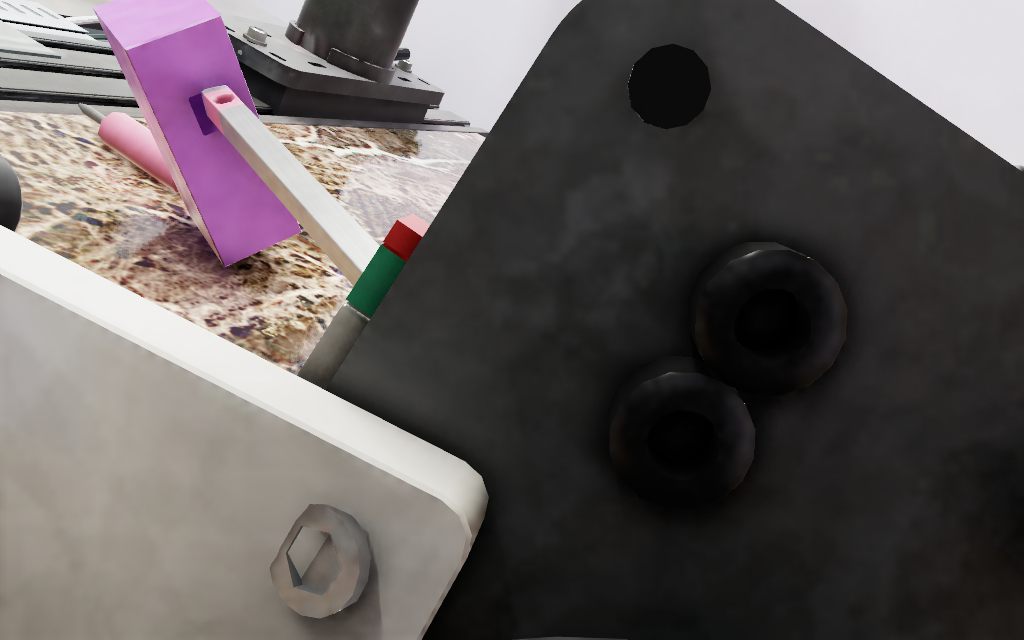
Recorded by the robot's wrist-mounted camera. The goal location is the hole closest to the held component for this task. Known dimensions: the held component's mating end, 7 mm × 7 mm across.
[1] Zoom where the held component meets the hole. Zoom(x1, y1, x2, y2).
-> zoom(140, 20, 280, 160)
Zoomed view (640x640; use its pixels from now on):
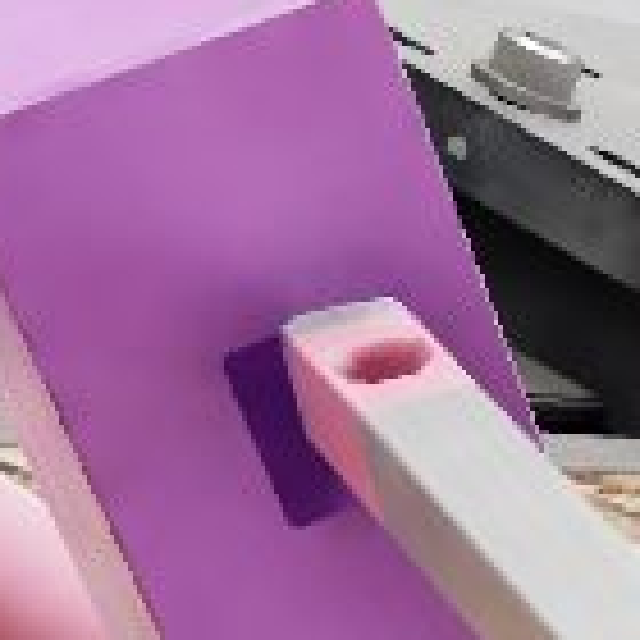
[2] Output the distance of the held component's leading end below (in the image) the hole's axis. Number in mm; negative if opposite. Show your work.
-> Leading end at (319, 332), hole at (348, 409)
Gap along the axis ≈ 0.4 mm
Pushed straight in, it lands at (317, 330)
Its miss has a component of 83.6 px toward the top of the picture
Scale that way ≈ 16.32 px/mm
Offset = 83.6 / 16.32 = 5.1 mm
Answer: -5.1
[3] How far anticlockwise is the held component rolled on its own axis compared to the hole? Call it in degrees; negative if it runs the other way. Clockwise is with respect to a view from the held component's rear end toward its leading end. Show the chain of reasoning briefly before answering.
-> Across its leading end, its midline runs from (288, 341) to (350, 324)
Matched to the hole, that would run from (289, 344) to (348, 321)
So it's rolled about 7° clockwise
Answer: -7
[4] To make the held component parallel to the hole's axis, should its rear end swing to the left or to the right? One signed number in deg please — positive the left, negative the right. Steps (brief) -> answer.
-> Leading end at (319, 332)
30 mm back along its center line: (492, 524)
If it were straight, that would be at (488, 523)
The difference has a component of 4.3 px to the right
At about 18.6 px/mm, that's 4.3 / 18.6 = 0.2 mm
Its rear end leans asin(0.2 / 30) = 0° that way
Answer: 0
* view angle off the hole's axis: 26 deg
